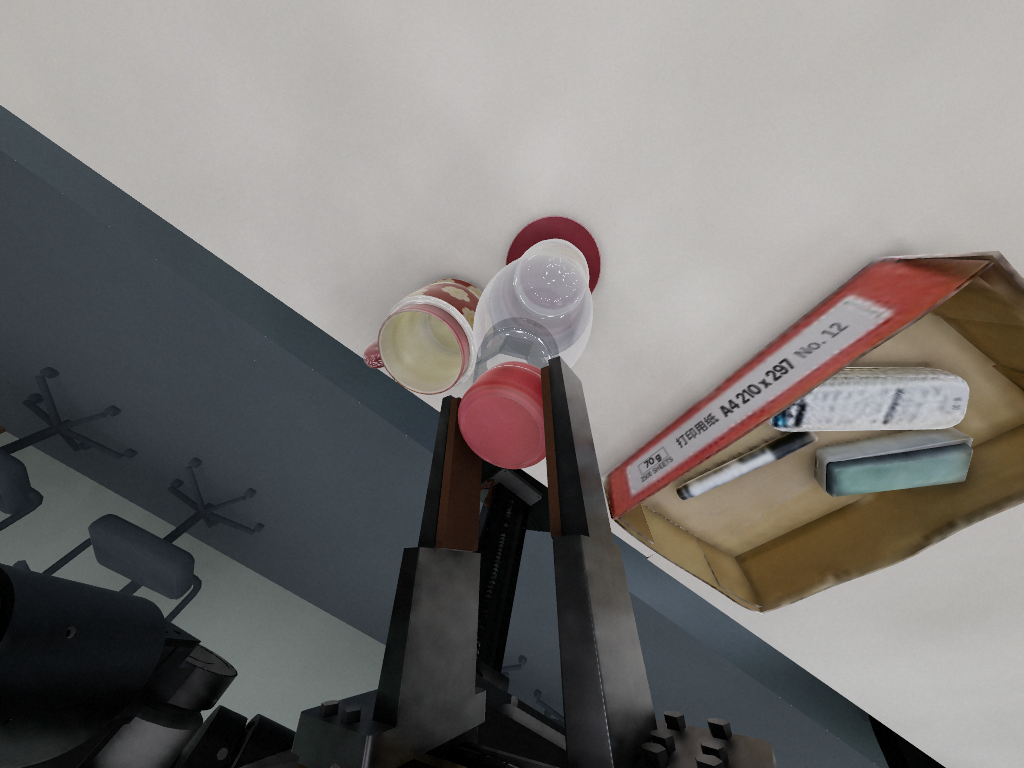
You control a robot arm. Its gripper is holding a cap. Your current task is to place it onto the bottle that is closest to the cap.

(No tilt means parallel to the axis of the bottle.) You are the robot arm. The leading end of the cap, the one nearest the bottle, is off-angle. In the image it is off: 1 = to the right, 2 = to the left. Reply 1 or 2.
1
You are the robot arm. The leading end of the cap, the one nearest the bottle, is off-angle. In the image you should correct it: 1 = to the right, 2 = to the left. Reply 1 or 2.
2
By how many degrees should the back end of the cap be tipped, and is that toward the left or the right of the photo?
8°, toward the right.
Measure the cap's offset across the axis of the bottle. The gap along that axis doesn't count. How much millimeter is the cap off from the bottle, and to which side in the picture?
6.3 mm to the right
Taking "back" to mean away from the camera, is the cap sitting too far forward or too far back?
too far back
